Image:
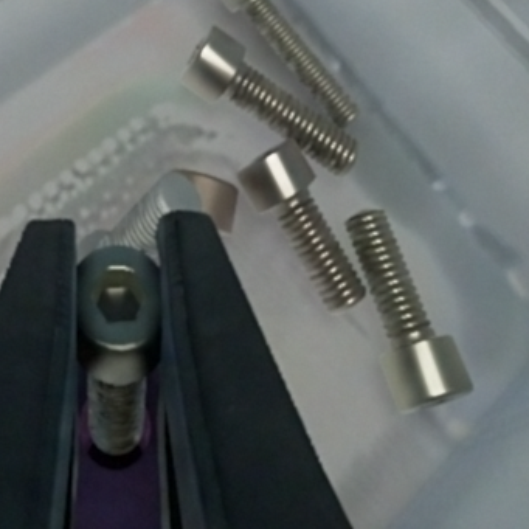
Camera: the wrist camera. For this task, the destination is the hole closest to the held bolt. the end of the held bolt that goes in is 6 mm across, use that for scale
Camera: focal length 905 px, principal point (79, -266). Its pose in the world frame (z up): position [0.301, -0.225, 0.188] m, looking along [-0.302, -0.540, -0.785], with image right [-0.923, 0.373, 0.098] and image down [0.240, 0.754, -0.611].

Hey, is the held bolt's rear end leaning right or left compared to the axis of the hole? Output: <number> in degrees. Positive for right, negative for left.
+1
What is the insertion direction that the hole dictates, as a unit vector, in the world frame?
[-0.01, 0.30, -0.95]
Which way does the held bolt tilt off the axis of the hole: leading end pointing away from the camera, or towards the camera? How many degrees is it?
towards, 5°
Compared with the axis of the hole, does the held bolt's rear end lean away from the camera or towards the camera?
away
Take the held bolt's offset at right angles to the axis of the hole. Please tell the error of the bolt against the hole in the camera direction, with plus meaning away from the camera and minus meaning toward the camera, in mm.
-2.0 mm
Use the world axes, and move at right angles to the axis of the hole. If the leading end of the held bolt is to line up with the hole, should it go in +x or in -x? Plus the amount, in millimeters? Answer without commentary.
-x, 0.6 mm
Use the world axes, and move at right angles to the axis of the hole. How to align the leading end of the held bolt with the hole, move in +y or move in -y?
-y
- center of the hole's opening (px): (114, 426)
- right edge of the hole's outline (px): (150, 426)
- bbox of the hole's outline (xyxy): [79, 384, 149, 470]
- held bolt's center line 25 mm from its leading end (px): (118, 305)
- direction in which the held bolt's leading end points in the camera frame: [0.01, 0.85, 0.52]
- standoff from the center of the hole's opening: 7.1 mm
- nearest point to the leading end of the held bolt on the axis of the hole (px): (114, 403)
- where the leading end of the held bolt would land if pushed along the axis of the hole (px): (116, 446)
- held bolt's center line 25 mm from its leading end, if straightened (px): (114, 330)
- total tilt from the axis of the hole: 5°
